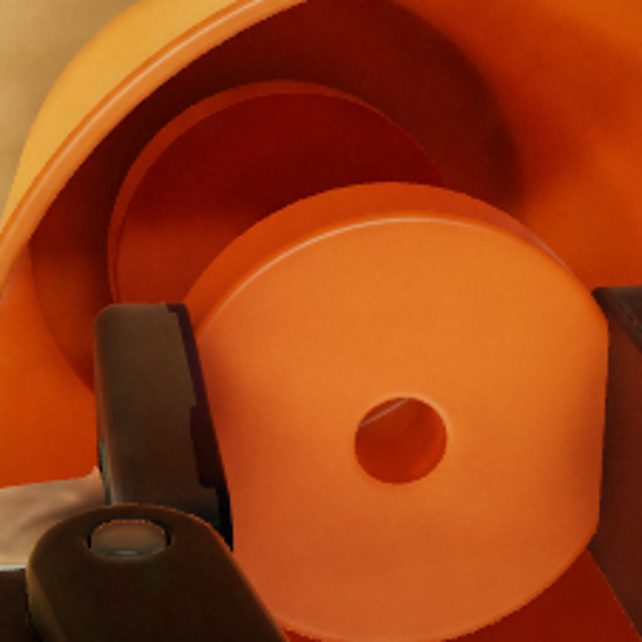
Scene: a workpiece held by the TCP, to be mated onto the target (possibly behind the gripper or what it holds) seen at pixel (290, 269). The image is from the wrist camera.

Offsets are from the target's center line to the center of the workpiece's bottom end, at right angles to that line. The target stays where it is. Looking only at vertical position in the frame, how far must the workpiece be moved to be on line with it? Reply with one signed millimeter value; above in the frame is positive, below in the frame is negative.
-1.0 mm
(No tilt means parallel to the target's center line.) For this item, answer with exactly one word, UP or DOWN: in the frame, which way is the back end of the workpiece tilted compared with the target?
DOWN
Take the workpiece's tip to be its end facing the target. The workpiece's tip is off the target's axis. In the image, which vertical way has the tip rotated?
Up
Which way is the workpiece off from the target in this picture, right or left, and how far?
Left, 1.5 mm
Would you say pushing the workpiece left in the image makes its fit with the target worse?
Yes
